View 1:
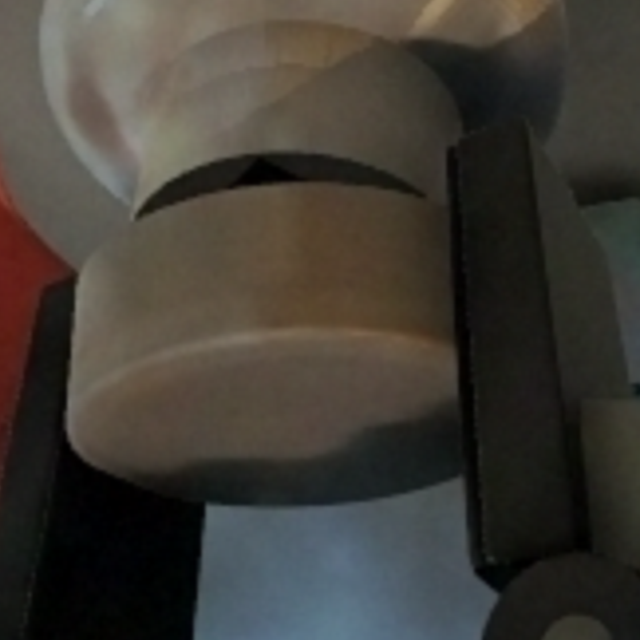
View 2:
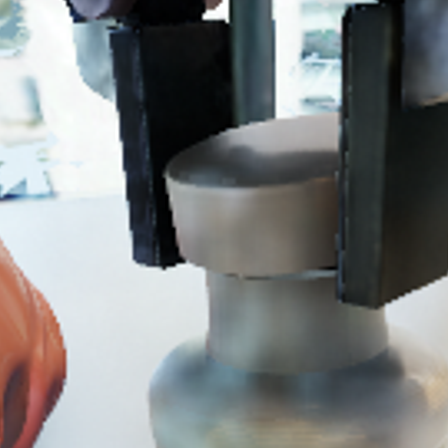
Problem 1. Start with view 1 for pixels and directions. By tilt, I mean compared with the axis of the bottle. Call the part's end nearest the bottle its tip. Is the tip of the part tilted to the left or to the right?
The tip is tilted to the left.

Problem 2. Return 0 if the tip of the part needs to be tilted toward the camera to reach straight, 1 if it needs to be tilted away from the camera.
1

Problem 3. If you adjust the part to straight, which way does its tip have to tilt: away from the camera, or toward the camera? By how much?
Away from the camera, 7 degrees

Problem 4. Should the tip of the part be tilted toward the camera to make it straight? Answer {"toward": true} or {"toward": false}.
{"toward": false}
